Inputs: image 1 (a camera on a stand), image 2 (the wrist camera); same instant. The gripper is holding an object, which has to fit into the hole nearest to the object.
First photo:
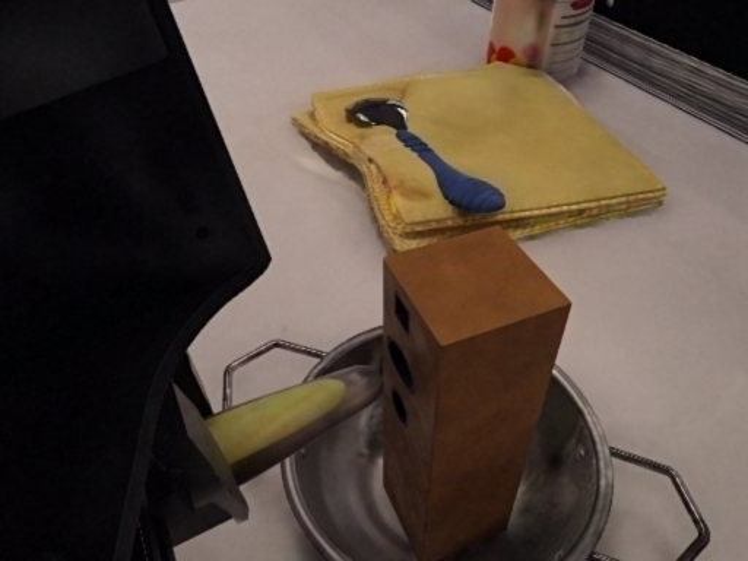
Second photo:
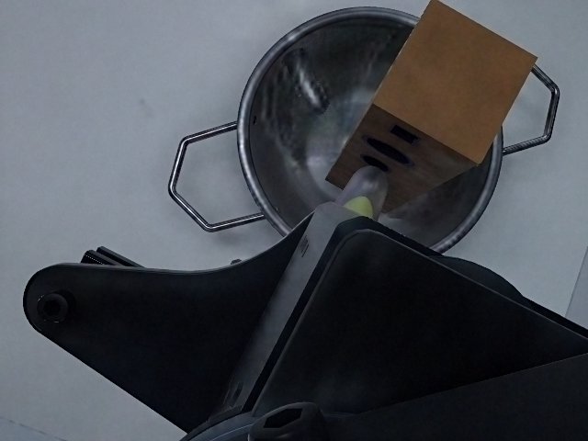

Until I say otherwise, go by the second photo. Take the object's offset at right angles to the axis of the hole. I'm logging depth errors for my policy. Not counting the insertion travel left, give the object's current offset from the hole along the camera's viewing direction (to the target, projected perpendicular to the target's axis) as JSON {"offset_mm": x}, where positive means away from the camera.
{"offset_mm": 2.1}
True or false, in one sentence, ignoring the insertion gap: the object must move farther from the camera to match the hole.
False, it must not move farther from the camera.
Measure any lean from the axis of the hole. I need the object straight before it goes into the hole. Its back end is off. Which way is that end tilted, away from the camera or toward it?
Away from the camera.
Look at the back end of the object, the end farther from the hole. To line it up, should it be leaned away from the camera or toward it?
Toward it
